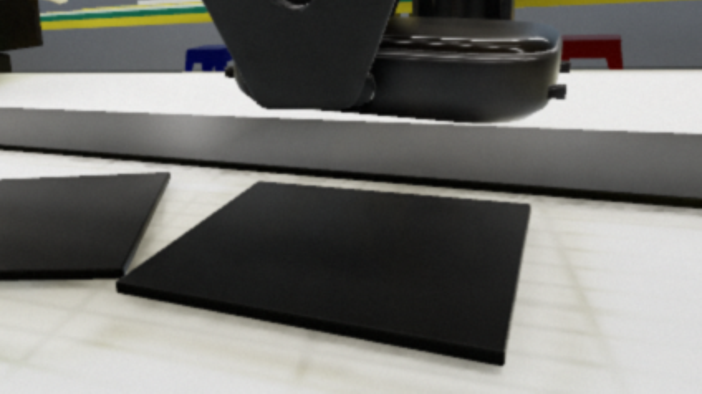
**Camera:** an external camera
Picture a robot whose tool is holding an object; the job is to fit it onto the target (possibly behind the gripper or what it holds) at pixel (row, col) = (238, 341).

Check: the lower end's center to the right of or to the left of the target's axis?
right
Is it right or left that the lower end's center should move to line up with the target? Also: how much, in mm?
left, 9 mm
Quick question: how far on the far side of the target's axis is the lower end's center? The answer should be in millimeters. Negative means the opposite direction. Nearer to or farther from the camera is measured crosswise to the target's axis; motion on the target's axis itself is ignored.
+11
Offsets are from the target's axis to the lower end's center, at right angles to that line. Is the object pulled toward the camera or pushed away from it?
pushed
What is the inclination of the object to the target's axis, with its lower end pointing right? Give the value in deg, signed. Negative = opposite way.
-3
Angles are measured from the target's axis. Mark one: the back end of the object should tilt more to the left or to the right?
left
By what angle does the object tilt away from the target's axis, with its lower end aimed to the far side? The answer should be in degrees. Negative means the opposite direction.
+1
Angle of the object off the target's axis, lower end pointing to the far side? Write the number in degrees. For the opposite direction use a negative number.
+1
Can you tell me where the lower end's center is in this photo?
(392, 98)
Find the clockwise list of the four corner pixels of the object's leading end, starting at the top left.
(228, 108), (308, 75), (545, 89), (530, 137)
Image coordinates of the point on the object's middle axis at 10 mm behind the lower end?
(394, 40)
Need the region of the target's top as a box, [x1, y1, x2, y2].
[112, 178, 532, 362]
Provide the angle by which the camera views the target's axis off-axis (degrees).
68 degrees
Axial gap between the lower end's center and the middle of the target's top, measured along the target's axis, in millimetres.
21 mm
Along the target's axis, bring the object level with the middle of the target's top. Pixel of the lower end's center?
(395, 216)
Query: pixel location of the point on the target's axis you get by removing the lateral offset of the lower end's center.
(336, 112)
